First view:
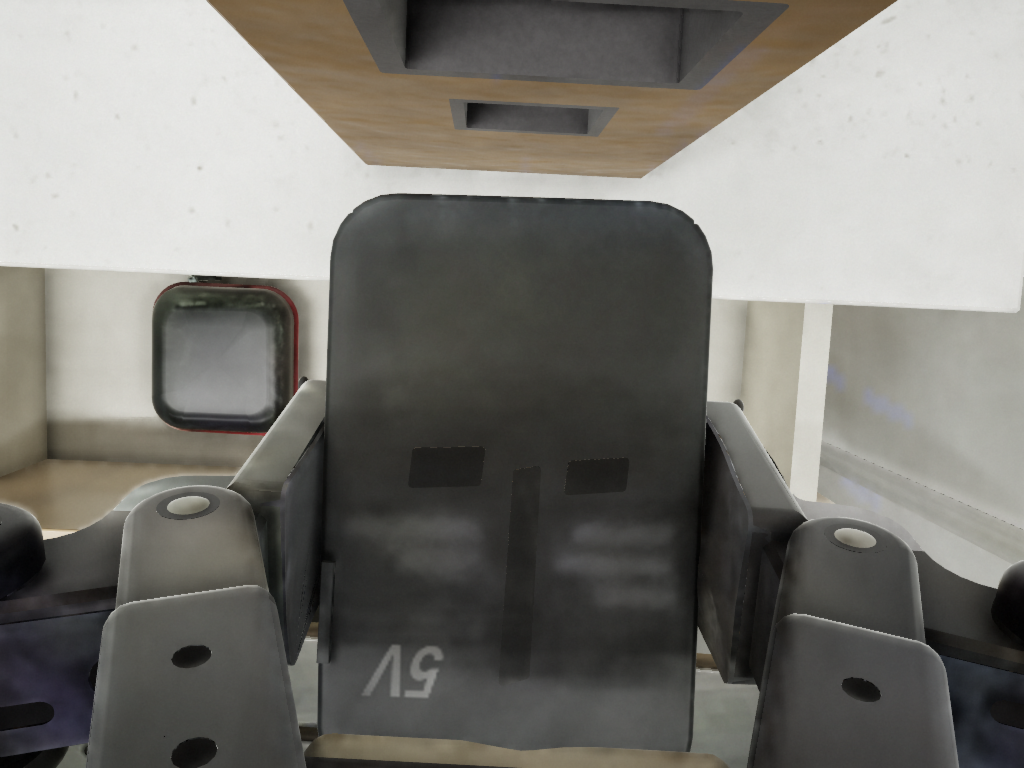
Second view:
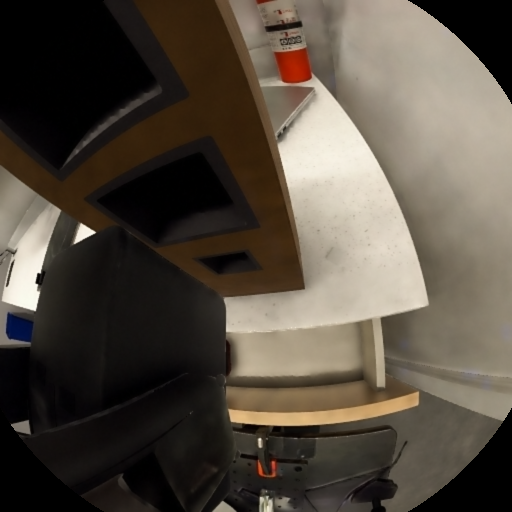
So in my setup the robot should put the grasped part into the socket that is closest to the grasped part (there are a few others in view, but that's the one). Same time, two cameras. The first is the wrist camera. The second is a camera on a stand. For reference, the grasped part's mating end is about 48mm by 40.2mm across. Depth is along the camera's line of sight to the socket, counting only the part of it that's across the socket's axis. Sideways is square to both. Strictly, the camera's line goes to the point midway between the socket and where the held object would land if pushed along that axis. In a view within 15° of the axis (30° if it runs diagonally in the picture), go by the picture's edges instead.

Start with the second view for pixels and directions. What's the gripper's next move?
Swing the grasped part's rear end 3° to the right and 3° further from the camera, pivoting on its leading end. Shift the grasped part 9.7 mm to the right and 4.6 mm further from the camera. Then push it straight in.
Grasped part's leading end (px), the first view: (524, 218)
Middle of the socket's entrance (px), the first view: (550, 44)
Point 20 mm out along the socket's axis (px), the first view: (544, 176)
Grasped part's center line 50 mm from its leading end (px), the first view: (511, 558)
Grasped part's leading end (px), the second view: (131, 271)
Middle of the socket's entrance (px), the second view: (170, 211)
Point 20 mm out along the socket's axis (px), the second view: (162, 259)
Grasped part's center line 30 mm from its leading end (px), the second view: (117, 373)
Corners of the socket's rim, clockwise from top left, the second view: (95, 200), (201, 150), (247, 225), (157, 243)
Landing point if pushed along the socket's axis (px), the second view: (148, 198)
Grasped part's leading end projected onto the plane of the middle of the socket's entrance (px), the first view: (533, 23)
